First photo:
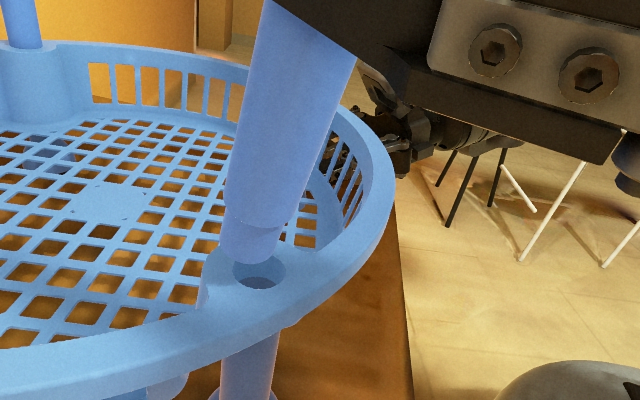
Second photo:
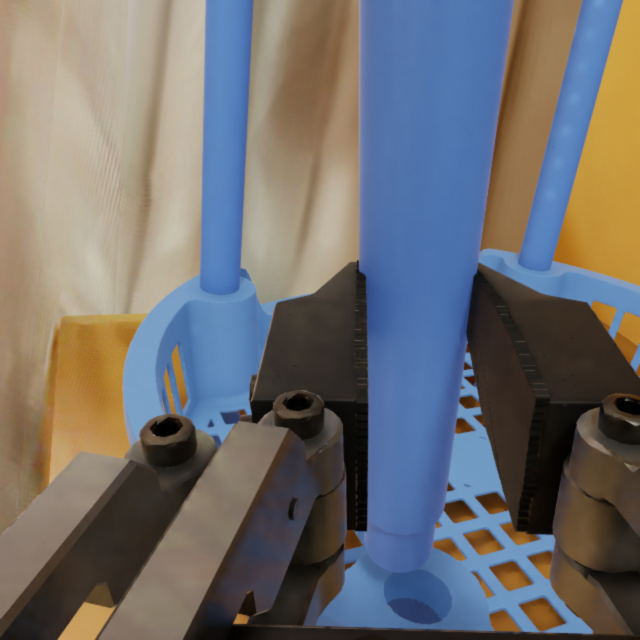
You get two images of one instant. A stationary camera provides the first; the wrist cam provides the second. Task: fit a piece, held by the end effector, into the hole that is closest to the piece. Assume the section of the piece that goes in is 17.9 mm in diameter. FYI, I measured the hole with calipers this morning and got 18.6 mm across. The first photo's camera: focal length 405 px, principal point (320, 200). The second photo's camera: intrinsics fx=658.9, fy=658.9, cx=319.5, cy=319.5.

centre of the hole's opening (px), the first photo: (259, 269)
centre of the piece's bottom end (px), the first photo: (247, 242)
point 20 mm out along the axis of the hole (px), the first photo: (264, 224)
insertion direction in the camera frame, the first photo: [-0.17, 0.84, 0.52]
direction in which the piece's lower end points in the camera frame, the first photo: [-0.31, 0.68, 0.67]
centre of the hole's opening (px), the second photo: (417, 594)
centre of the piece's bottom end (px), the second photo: (398, 543)
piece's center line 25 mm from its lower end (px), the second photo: (402, 484)
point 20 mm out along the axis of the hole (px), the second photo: (430, 540)
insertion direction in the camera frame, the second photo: [-0.10, 0.89, 0.44]
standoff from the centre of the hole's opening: 16.6 mm
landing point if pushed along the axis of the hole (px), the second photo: (389, 588)
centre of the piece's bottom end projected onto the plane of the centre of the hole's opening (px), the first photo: (243, 281)

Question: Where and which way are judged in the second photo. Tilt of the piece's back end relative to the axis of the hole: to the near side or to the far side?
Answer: near side

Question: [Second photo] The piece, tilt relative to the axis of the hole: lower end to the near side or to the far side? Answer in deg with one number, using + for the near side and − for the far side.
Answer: -14

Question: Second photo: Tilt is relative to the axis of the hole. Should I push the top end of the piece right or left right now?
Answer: Right

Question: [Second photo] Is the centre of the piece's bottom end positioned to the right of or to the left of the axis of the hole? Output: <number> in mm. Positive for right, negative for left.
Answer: -7.8

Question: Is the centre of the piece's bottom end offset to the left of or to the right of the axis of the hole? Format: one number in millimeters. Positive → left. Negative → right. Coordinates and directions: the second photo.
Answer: +7.8

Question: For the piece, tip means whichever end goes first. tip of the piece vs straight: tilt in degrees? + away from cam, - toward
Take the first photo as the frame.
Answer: +13°

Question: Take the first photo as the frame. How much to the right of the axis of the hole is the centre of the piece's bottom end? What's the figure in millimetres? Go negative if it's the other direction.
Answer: -4.9
